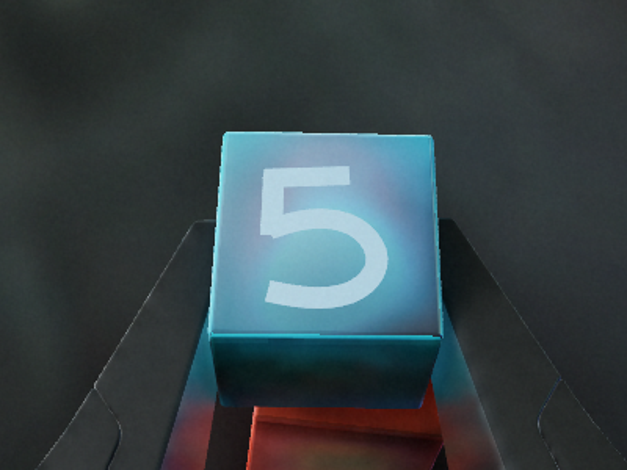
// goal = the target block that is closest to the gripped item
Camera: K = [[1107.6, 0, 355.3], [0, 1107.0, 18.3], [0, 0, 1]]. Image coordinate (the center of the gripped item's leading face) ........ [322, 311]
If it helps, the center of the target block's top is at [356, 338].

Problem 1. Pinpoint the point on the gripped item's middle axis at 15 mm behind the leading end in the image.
[325, 272]
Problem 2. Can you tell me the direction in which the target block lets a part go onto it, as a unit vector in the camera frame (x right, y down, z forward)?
[-0.12, 0.66, 0.74]
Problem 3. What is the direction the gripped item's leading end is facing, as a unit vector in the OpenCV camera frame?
[-0.05, 0.59, 0.81]
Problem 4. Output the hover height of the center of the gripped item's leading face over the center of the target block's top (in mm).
8.6
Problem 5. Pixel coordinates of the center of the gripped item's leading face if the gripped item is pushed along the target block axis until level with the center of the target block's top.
[317, 336]
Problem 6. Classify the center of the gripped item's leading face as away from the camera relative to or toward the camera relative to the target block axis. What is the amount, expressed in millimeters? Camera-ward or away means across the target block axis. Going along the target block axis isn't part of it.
1.4 mm toward
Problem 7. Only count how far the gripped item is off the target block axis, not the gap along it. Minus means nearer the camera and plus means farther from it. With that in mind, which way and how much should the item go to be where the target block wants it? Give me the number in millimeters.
+1.4 mm
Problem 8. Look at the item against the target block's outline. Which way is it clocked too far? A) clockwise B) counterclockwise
B
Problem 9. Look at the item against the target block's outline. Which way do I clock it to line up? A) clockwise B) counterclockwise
A
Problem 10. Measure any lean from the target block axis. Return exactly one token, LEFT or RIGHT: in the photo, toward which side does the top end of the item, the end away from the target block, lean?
LEFT
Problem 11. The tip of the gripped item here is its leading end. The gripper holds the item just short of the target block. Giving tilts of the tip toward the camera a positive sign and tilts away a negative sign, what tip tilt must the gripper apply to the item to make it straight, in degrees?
+7°
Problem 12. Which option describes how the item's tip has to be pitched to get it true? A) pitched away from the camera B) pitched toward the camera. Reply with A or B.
B
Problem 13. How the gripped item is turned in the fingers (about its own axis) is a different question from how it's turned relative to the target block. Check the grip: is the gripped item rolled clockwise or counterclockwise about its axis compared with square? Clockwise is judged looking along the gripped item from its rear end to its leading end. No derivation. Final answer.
clockwise
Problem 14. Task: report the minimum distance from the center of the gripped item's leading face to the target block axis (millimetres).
6.3
